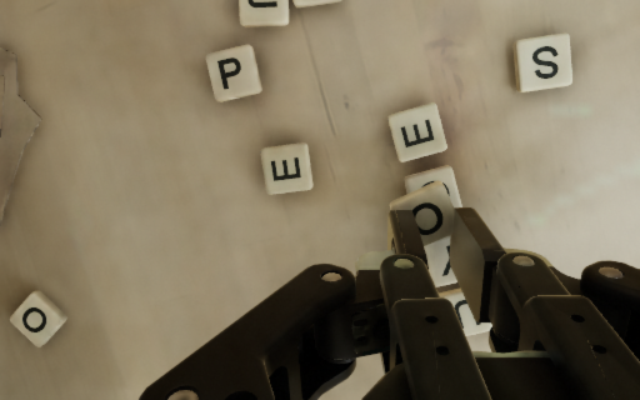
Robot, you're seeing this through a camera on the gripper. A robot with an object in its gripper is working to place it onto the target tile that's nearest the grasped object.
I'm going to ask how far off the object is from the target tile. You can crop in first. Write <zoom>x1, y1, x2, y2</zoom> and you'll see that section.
<zoom>360, 130, 500, 270</zoom>
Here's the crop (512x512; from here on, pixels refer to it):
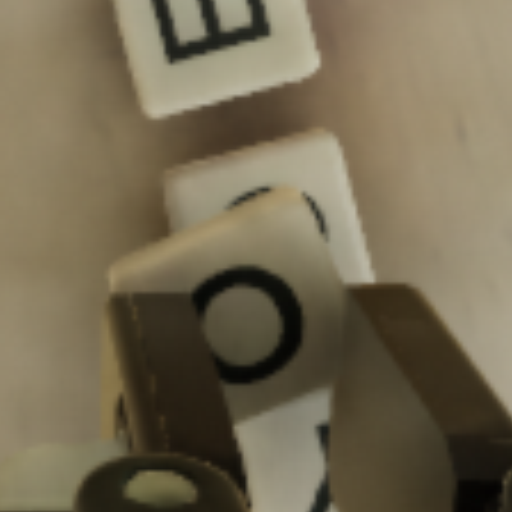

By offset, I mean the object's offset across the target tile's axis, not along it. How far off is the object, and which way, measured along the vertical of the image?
3.3 mm toward the bottom

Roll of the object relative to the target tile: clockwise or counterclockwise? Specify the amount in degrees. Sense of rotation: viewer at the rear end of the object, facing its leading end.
10° counterclockwise

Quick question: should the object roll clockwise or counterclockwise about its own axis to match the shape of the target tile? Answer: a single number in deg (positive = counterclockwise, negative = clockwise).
-10

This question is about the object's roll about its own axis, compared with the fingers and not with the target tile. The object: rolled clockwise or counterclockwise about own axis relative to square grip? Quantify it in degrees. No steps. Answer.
25° counterclockwise
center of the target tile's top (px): (269, 238)
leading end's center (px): (236, 306)
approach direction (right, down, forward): [0.12, -0.14, 0.98]
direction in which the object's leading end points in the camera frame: [-0.02, -0.38, 0.93]

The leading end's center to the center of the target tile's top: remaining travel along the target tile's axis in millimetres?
Hard to tell from nearly end-on: about 19 to 39 mm. A side view would settle it.
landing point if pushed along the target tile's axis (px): (214, 267)
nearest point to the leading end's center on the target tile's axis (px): (299, 272)
